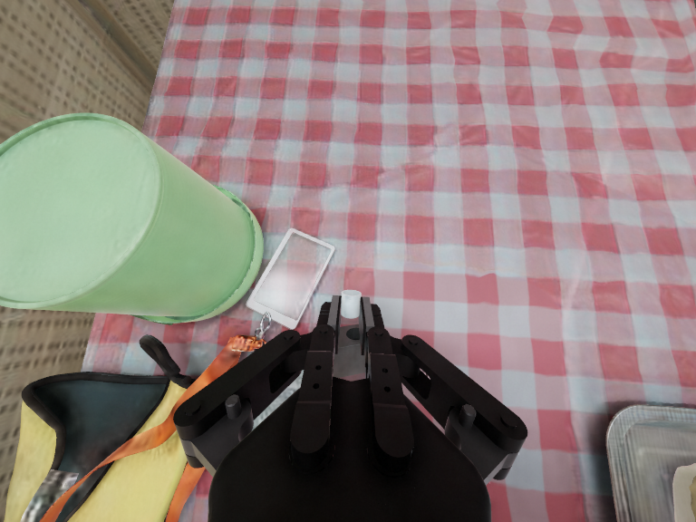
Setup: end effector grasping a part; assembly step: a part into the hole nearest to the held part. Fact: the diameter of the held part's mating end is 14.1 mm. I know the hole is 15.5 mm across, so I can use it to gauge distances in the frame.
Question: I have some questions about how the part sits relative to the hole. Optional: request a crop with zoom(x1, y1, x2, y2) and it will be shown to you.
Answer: zoom(310, 280, 410, 380)
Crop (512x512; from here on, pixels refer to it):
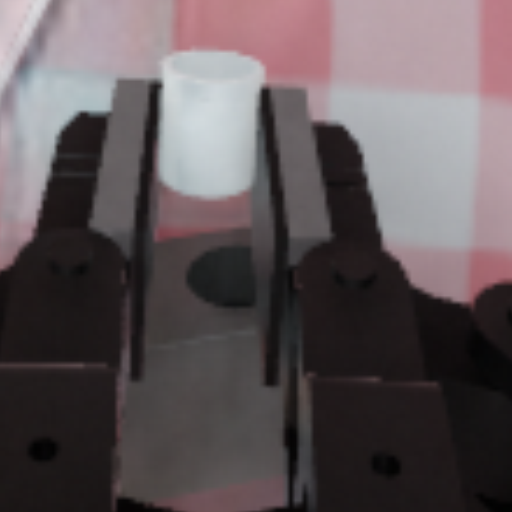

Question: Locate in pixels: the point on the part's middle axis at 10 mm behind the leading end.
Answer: [210, 114]

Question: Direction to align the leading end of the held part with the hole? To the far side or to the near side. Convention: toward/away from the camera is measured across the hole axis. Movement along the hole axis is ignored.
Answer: far side

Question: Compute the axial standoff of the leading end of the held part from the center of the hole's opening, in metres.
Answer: 0.0183

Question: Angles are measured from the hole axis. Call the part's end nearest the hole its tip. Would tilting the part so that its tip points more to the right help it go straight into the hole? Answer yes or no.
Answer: yes

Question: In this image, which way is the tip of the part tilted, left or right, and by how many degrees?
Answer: Left, 6 degrees

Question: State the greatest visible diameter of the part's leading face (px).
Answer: 95

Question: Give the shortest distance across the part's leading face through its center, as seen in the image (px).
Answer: 40

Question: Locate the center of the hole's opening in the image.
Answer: [237, 275]

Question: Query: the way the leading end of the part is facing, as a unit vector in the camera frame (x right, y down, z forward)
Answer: [-0.05, 0.98, 0.19]

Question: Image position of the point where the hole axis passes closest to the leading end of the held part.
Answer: [232, 169]

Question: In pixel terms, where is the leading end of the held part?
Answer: [206, 180]

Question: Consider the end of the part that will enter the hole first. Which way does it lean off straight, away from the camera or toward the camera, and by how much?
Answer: Toward the camera, 8°

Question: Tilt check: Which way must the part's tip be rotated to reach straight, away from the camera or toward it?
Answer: The tip must be rotated 8° away from the camera.

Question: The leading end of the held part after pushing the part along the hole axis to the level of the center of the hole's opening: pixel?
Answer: [211, 286]
